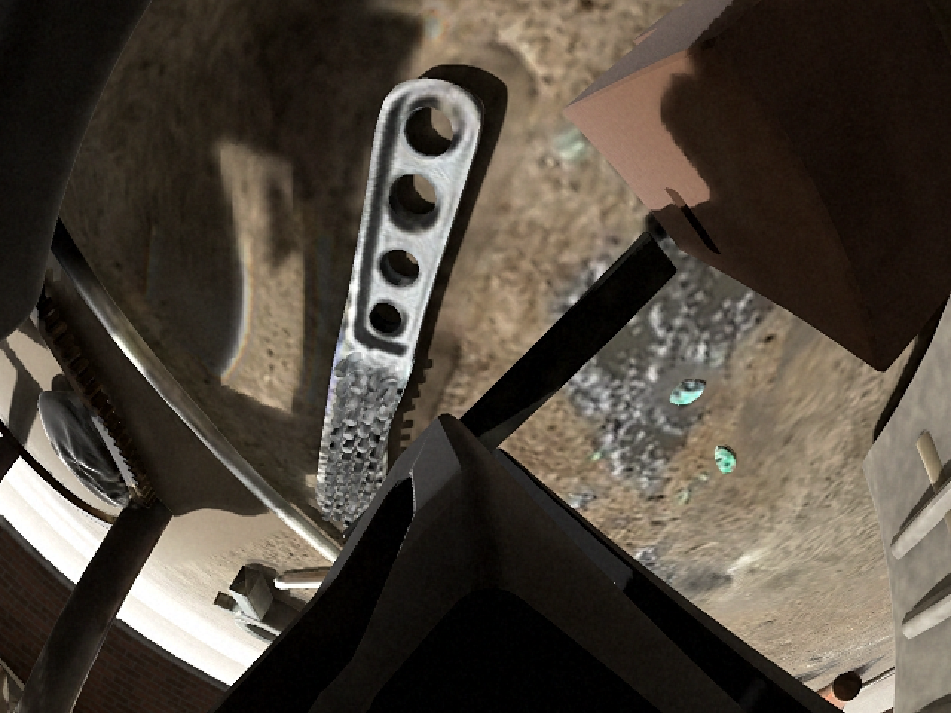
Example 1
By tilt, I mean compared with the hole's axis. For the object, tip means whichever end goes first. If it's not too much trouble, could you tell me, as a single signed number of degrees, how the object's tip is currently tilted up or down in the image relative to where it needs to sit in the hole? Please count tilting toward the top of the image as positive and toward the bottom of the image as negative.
+3°
